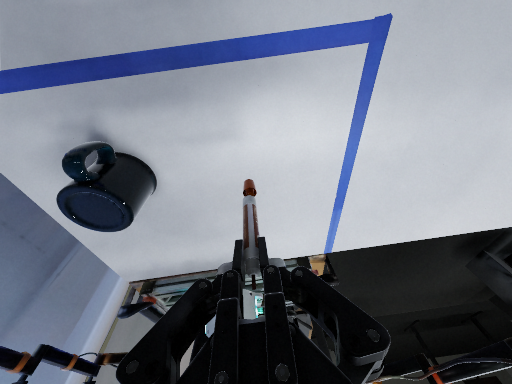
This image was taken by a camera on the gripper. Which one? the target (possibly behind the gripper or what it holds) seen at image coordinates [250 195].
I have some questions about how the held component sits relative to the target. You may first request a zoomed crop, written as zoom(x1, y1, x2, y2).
zoom(210, 160, 310, 260)
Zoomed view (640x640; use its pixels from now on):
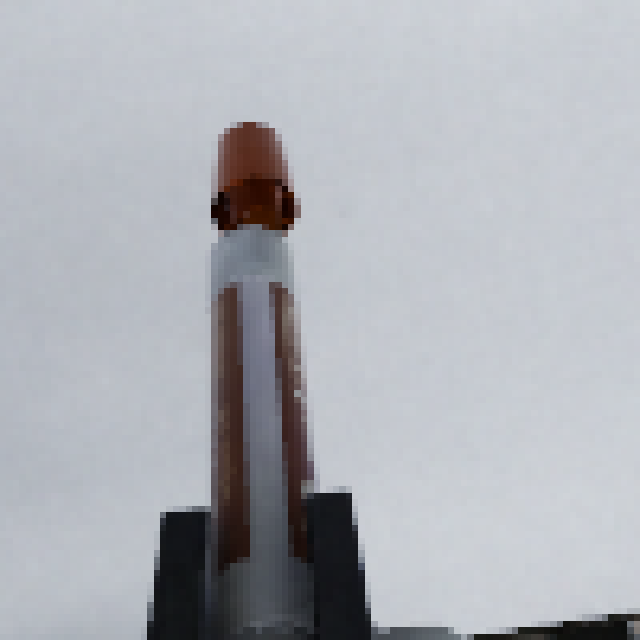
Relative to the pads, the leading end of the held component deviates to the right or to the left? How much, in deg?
0°
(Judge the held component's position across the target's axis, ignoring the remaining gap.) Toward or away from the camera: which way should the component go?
Toward the camera
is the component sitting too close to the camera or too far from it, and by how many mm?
too far from the camera, 5.6 mm
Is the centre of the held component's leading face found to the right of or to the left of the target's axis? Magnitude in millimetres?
1.8 mm left
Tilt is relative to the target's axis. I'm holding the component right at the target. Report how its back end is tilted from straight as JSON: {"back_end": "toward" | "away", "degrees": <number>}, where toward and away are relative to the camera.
{"back_end": "toward", "degrees": 4}
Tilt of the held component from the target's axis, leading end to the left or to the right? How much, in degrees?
1° right
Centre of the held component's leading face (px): [251, 260]
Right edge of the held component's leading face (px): [294, 257]
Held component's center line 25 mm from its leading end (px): [255, 341]
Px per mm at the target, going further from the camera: 3.9
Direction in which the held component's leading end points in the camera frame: [-0.06, -0.55, 0.83]
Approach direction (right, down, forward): [-0.09, -0.61, 0.79]
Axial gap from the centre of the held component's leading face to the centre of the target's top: 3.3 mm
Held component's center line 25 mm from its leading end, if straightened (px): [258, 347]
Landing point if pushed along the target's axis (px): [250, 250]
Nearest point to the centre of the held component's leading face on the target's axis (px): [257, 238]
